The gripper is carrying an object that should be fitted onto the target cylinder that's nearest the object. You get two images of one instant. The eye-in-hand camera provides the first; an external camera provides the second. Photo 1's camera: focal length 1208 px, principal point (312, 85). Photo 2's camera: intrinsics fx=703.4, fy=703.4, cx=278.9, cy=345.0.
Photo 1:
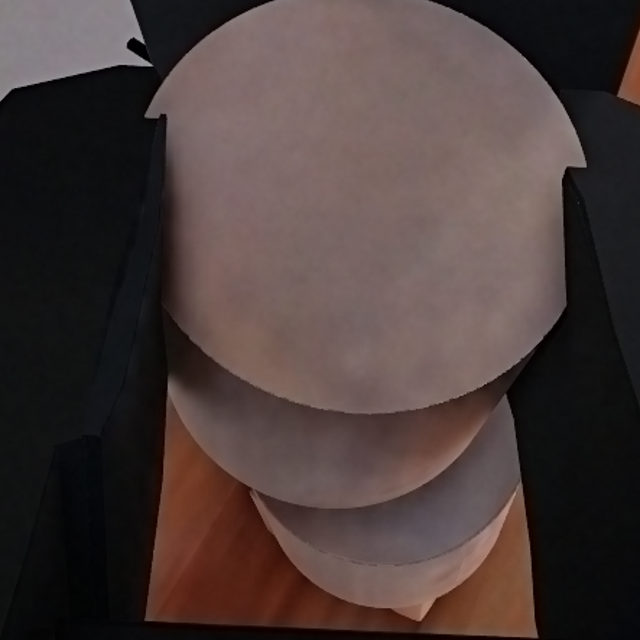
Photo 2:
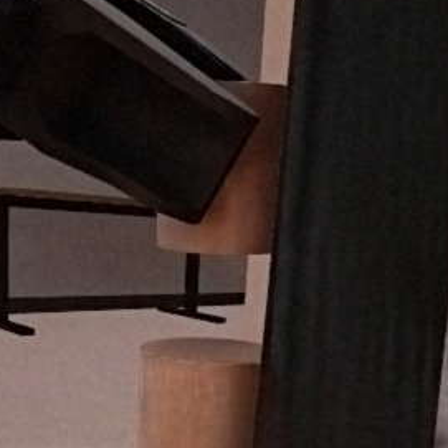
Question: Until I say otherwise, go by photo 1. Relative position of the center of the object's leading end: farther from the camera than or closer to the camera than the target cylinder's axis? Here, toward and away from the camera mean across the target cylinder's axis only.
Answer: Farther
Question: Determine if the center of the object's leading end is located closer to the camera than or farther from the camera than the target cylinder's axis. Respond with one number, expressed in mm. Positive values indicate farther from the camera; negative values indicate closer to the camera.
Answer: 1.2
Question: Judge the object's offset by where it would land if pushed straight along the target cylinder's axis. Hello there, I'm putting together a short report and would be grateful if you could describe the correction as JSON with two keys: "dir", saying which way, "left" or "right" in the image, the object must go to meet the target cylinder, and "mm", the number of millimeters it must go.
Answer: {"dir": "right", "mm": 4.0}
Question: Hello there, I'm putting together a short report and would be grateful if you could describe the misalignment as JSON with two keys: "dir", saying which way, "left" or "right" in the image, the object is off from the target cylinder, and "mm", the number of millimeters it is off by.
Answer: {"dir": "left", "mm": 4.0}
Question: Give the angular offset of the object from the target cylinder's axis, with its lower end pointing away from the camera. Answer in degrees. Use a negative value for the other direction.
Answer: 1.5
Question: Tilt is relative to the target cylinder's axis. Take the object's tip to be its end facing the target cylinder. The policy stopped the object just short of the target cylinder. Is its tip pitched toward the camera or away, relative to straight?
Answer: Its tip is pitched away from the camera.
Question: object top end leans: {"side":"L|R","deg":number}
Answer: {"side":"R","deg":6.0}
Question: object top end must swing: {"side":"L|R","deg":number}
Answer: {"side":"L","deg":6.0}
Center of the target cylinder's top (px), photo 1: (382, 407)
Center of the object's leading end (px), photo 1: (332, 329)
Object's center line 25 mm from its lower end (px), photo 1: (355, 212)
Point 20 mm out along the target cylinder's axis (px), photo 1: (380, 342)
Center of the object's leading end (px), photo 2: (229, 245)
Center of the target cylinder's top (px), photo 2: (213, 349)
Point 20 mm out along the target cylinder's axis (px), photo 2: (218, 249)
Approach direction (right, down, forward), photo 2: [-0.07, 0.98, 0.16]
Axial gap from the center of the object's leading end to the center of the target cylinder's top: 20.8 mm
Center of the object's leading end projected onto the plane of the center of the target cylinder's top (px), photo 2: (223, 346)
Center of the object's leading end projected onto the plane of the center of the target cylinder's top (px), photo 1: (341, 399)
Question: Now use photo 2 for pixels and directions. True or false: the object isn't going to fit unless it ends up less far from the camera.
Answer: True
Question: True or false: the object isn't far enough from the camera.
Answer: False
